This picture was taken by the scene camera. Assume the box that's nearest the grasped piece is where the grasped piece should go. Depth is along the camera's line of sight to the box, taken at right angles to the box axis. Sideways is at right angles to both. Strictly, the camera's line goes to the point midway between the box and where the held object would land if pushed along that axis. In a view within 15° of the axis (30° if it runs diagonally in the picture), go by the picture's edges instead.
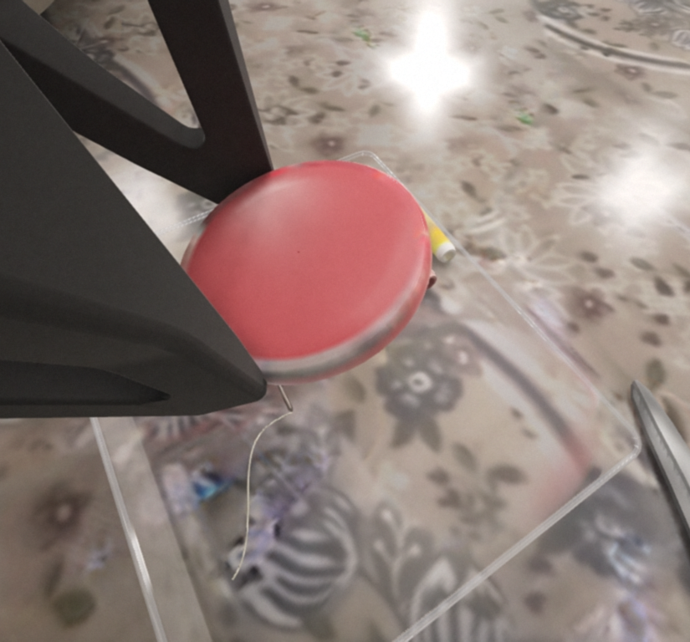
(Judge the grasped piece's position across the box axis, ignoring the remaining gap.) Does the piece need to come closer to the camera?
Yes.

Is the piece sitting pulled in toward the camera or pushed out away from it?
Pushed out away from the camera, 9.0 mm.

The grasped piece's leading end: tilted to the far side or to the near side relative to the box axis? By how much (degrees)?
2 deg to the far side

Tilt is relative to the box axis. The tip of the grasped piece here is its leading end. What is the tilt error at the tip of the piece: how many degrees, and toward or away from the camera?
2° away from the camera

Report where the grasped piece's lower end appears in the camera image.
(309, 269)

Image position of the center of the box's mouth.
(318, 351)

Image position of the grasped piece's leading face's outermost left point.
(190, 315)

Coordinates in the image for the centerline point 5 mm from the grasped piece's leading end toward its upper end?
(299, 253)

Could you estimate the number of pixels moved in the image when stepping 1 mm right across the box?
4.9

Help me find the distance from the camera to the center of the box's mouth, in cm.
9.9 cm

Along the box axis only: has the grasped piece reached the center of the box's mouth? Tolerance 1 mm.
No

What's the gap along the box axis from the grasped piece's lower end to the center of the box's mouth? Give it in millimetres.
15.4 mm

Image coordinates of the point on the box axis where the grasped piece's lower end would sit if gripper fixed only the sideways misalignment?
(304, 309)

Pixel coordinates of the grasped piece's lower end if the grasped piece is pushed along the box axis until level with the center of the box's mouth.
(321, 313)

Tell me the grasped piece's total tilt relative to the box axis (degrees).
10
